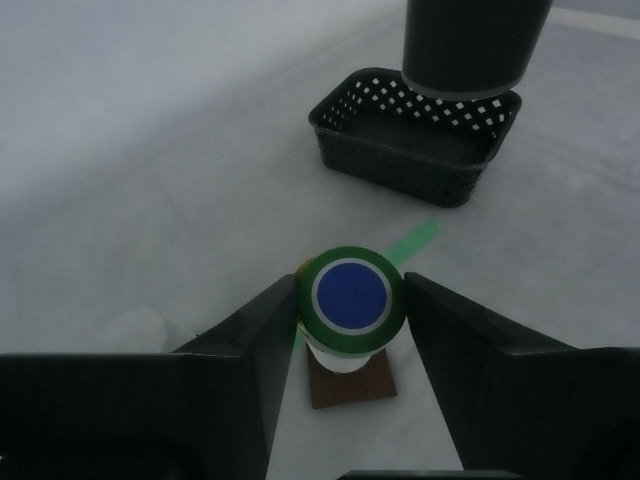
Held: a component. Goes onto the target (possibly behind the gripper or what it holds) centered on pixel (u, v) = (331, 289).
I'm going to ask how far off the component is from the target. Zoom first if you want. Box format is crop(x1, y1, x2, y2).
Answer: crop(240, 210, 460, 430)
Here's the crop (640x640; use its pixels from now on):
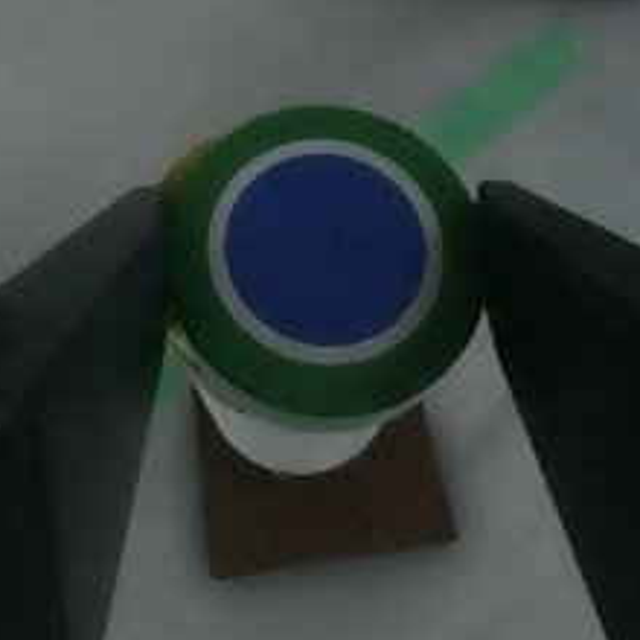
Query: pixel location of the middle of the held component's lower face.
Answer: (318, 276)
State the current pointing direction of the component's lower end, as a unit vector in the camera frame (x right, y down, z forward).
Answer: [0.03, 0.50, 0.86]
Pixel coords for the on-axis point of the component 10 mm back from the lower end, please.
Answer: (323, 252)
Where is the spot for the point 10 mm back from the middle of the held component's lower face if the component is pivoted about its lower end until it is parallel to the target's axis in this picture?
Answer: (314, 245)
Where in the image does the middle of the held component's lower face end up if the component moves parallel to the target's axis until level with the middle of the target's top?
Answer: (320, 294)
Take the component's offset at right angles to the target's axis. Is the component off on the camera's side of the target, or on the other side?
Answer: the camera's side
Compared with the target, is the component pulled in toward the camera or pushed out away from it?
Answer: Pulled in
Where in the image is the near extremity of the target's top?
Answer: (289, 364)
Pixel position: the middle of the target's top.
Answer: (267, 231)
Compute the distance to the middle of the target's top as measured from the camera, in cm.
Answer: 13.0 cm
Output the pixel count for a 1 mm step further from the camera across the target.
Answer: 6.0
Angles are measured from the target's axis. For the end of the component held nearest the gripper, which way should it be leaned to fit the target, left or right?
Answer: left
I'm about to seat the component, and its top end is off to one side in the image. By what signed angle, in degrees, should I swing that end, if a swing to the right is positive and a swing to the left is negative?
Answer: -5°
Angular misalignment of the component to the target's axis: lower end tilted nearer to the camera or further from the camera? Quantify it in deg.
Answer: further, 6°
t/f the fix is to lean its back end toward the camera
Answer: false
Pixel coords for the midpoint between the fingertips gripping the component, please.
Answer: (320, 225)
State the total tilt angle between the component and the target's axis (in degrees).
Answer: 8°
